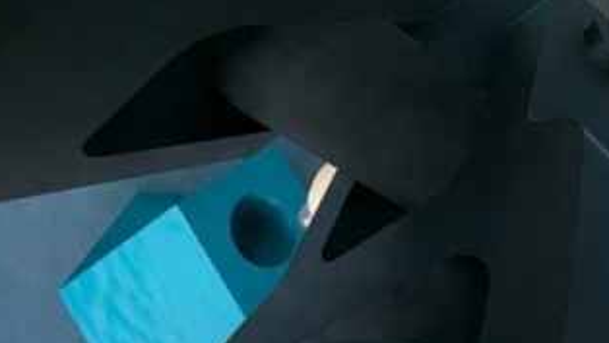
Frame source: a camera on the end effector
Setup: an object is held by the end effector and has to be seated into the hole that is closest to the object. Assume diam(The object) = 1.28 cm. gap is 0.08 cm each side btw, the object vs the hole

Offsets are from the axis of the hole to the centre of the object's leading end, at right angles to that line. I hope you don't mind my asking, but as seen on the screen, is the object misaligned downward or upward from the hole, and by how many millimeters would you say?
Downward, 2.5 mm
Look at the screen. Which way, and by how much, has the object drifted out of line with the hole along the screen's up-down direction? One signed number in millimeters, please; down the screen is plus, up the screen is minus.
+2.5 mm
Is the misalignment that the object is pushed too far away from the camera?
No
